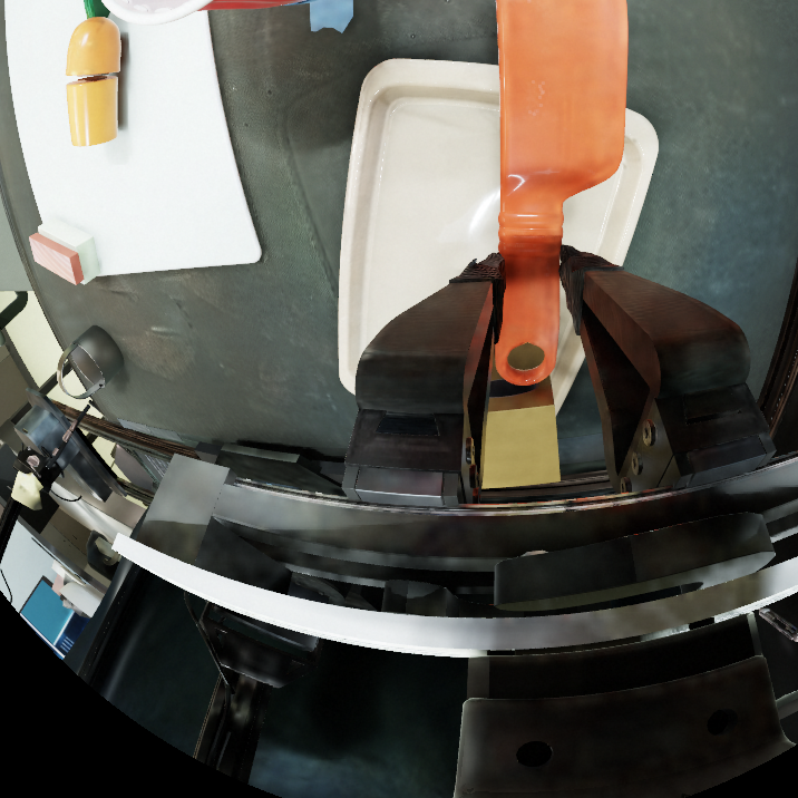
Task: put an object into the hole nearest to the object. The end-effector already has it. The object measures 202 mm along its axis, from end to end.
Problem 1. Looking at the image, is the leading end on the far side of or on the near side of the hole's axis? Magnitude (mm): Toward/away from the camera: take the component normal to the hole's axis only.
1 mm to the far side

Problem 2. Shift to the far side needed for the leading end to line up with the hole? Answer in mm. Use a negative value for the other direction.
-1

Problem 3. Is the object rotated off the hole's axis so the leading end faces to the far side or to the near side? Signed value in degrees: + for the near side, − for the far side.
-4

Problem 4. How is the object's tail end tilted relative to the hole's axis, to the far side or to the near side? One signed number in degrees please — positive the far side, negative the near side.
-4

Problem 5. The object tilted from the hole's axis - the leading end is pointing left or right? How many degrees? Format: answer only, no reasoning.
10° left
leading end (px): [523, 381]
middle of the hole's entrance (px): [503, 387]
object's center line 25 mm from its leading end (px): [527, 337]
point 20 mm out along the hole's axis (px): [497, 352]

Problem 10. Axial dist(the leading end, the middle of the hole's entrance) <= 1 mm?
yes
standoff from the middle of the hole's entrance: 1 mm
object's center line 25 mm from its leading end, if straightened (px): [516, 336]
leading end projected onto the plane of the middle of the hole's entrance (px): [523, 383]
